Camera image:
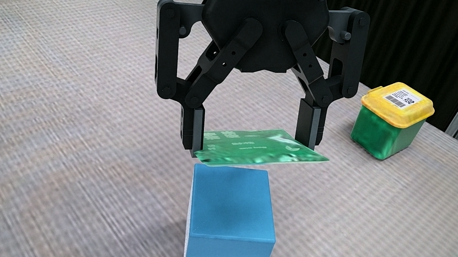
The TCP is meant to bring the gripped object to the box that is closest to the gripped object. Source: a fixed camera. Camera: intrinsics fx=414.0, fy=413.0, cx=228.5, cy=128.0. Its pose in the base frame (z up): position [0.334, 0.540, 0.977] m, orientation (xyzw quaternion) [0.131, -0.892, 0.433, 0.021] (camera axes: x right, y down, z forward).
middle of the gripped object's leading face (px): [247, 147]
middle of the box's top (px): [232, 198]
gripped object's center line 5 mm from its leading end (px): [247, 141]
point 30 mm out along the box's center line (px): [238, 174]
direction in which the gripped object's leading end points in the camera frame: [-0.02, 0.98, 0.20]
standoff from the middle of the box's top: 63 mm
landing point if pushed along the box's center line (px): [234, 202]
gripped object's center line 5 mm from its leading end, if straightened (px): [248, 143]
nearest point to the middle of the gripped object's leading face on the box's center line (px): [245, 144]

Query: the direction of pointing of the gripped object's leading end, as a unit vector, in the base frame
[-0.21, 0.43, -0.88]

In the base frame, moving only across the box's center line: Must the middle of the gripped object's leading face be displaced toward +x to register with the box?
yes

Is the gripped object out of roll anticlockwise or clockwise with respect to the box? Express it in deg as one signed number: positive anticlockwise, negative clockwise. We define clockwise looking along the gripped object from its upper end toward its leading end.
8

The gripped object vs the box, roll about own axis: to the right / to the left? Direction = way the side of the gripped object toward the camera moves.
right

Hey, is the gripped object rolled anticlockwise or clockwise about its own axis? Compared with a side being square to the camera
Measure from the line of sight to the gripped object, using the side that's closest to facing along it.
anticlockwise

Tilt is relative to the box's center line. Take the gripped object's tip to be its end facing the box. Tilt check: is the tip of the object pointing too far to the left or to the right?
right

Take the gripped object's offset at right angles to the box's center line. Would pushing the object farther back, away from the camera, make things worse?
No

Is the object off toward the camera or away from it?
toward

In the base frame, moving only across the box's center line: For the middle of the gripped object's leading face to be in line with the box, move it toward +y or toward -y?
-y

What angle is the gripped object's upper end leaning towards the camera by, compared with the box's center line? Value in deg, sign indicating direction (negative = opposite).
-26

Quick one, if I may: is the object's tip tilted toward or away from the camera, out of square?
Toward
